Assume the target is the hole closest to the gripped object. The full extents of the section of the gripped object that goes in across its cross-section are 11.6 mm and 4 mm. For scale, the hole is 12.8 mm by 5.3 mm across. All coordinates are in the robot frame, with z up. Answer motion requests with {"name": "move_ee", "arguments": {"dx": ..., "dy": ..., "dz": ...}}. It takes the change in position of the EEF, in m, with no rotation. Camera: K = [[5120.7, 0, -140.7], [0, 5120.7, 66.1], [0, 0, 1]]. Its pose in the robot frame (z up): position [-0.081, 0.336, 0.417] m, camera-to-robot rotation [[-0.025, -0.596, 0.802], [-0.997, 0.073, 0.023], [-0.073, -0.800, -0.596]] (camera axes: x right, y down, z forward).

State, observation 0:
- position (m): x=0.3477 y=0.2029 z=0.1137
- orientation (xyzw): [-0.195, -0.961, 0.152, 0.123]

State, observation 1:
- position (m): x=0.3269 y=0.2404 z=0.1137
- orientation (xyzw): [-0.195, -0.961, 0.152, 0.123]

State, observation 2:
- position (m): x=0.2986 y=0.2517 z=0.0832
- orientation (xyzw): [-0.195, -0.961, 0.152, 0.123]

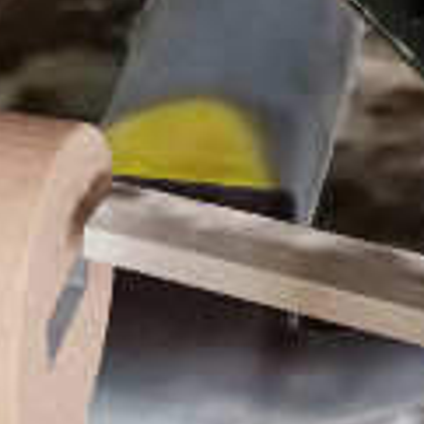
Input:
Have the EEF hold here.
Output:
{"name": "move_ee", "arguments": {"dx": 0.0000, "dy": 0.0000, "dz": 0.0000}}
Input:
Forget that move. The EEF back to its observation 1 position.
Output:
{"name": "move_ee", "arguments": {"dx": 0.0283, "dy": -0.0113, "dz": 0.0305}}
